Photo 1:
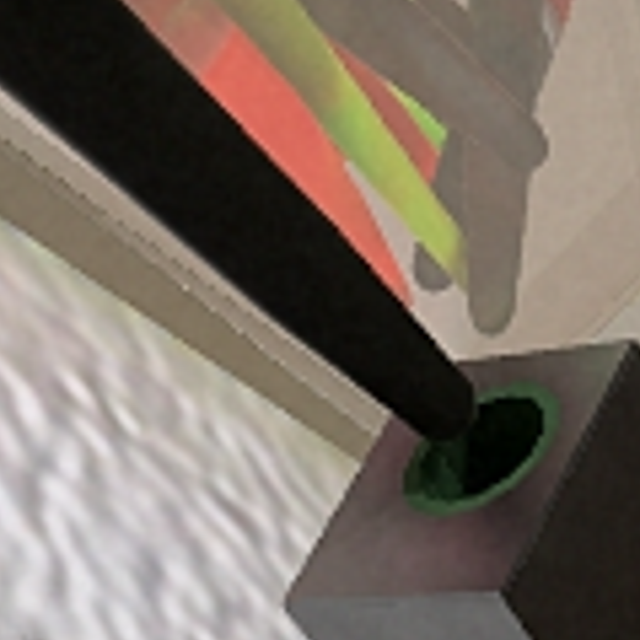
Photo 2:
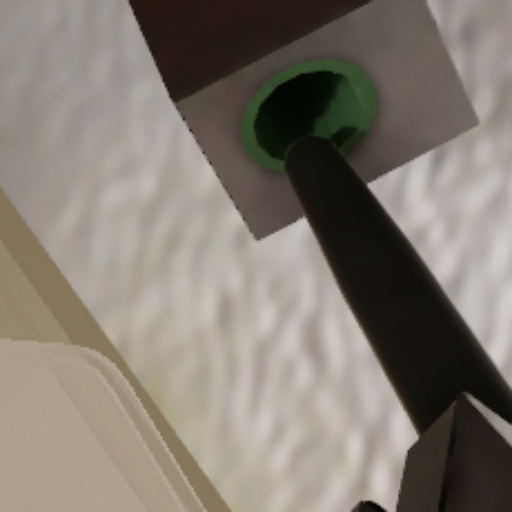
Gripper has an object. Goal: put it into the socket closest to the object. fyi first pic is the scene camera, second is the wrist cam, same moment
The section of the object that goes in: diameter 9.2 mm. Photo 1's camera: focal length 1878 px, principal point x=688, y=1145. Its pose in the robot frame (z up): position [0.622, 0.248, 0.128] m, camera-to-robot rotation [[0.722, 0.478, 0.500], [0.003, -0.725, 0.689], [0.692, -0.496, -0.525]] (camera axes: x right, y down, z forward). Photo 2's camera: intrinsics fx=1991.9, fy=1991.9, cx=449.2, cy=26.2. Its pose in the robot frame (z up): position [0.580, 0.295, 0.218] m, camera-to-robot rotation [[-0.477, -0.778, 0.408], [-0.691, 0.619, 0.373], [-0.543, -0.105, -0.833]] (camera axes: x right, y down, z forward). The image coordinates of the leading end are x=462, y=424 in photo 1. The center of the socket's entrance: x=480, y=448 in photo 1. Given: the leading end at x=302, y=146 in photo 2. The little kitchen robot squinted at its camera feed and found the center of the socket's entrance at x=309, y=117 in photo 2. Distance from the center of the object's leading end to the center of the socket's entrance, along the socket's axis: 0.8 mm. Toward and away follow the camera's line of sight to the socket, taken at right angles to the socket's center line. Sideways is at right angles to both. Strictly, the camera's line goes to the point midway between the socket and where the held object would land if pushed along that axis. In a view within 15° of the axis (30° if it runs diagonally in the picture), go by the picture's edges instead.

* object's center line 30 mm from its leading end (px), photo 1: x=120, y=101
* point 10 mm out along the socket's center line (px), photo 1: x=406, y=335
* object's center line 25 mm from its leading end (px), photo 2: x=432, y=357
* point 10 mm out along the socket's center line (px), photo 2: x=344, y=185
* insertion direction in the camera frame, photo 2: [-0.36, -0.58, 0.73]
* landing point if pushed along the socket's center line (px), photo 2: x=299, y=141
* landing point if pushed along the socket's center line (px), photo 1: x=467, y=432

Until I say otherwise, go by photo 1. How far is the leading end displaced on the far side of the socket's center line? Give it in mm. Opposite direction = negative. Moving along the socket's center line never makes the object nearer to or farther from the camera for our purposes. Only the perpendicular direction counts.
3

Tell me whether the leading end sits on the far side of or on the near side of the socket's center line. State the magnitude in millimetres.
far side, 3 mm

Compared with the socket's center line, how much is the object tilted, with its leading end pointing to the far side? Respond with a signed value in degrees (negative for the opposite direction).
-9

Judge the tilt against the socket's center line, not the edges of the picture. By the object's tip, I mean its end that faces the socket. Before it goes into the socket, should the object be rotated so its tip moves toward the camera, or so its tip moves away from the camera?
It should be rotated so its tip moves away from the camera.

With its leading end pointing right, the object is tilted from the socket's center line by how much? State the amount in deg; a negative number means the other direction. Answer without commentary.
13

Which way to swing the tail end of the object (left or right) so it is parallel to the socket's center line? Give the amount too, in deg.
right, 13 degrees

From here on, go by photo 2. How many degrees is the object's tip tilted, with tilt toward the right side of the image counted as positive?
-4°

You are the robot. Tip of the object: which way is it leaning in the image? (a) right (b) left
b
